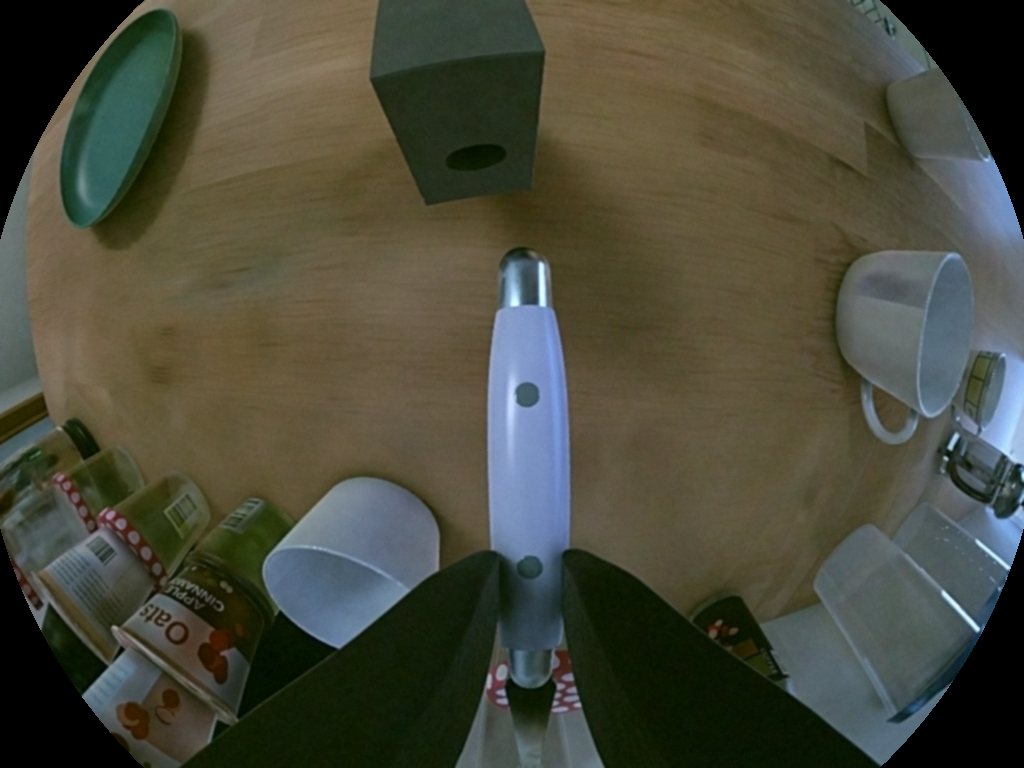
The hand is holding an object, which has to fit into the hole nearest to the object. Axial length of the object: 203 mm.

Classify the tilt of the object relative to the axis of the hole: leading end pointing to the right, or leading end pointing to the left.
right

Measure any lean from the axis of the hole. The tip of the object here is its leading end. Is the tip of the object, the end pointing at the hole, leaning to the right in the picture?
Yes

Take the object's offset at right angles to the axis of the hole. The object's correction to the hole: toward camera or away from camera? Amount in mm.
Away from camera, 4.5 mm.

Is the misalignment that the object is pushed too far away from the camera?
No

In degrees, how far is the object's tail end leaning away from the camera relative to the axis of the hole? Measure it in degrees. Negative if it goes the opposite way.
-11

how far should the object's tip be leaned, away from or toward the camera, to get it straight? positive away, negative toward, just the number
-11°

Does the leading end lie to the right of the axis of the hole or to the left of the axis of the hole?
right

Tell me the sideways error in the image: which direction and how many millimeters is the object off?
Right, 8.4 mm

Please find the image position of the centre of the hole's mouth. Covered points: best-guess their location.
(475,158)

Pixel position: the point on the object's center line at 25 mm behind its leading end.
(526,343)

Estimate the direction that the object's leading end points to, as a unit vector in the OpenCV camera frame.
[-0.01, -0.98, 0.21]

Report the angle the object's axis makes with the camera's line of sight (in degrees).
57

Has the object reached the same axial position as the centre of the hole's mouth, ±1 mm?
no

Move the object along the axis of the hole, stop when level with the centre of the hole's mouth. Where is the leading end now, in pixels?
(503,144)
